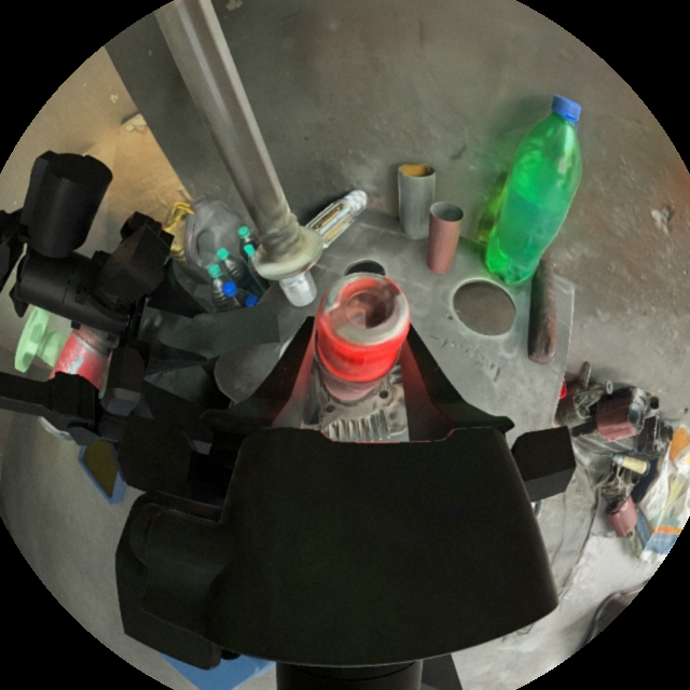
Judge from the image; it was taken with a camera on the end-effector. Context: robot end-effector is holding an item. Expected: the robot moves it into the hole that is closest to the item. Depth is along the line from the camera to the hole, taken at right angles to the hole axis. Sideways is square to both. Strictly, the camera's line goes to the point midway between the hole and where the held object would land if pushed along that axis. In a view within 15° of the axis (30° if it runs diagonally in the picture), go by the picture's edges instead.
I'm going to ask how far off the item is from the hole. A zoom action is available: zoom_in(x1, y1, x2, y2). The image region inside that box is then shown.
zoom_in(180, 230, 410, 460)
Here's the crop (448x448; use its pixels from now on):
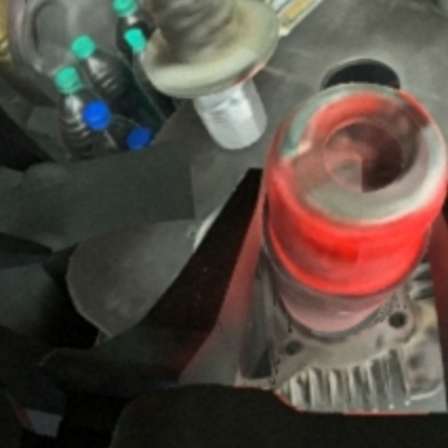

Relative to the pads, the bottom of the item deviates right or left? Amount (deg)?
0°
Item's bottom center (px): (330, 281)
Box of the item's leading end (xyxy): [279, 232, 380, 331]

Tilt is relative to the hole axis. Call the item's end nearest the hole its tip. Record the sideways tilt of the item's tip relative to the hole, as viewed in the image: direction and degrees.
Left, 7°

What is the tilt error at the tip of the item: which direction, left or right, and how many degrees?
Left, 7°

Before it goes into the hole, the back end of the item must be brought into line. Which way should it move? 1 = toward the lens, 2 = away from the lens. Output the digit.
2

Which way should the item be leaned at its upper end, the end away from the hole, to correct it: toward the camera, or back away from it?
Back away from it

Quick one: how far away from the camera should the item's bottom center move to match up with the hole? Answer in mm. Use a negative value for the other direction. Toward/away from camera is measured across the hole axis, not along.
0.4
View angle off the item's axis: 11°
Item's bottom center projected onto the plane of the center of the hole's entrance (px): (333, 289)
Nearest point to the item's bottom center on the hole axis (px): (330, 280)
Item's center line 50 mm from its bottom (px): (337, 256)

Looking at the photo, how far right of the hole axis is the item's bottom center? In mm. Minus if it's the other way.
-0.4
